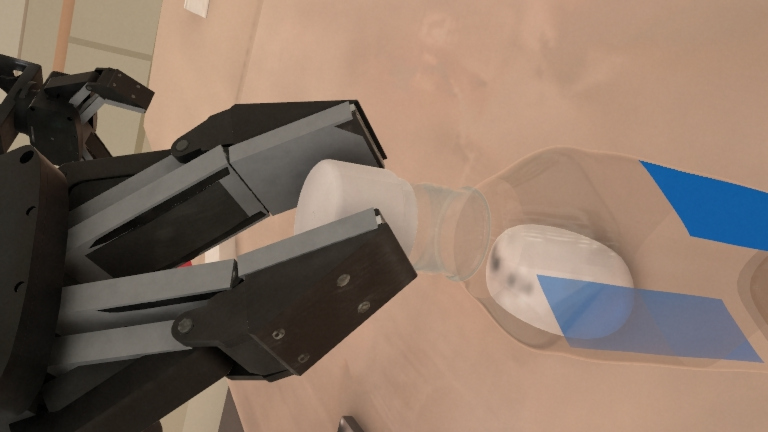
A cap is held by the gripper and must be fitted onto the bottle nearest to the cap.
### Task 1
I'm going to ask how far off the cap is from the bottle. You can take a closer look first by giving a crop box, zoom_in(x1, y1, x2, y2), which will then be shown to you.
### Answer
zoom_in(270, 140, 460, 330)
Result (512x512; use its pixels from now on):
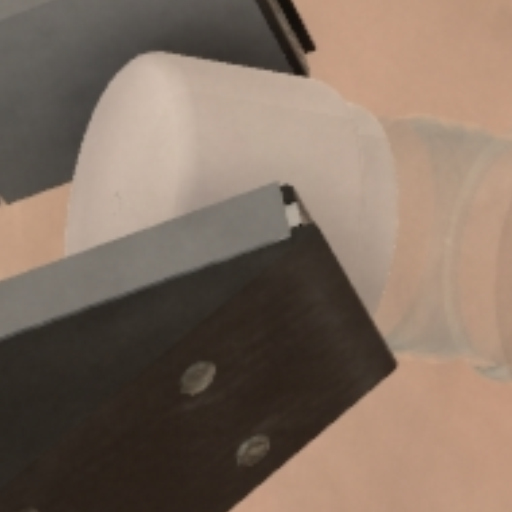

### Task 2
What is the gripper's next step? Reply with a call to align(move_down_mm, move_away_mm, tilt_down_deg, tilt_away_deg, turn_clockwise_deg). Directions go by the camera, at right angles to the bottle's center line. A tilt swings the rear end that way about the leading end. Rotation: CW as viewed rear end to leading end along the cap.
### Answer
align(-1.6, 1.0, 0, 0, 0)

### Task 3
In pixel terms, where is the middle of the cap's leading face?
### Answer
[330, 238]

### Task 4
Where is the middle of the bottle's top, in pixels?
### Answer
[390, 232]

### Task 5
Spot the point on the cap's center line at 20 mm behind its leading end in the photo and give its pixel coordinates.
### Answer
[157, 210]

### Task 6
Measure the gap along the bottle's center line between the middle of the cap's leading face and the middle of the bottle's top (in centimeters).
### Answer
0.8 cm

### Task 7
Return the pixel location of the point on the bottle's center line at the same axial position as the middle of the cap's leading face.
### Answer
[328, 222]

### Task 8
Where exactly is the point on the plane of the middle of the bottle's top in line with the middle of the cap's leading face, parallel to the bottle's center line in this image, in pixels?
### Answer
[392, 247]

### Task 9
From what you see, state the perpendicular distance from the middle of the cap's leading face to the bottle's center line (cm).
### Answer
0.2 cm
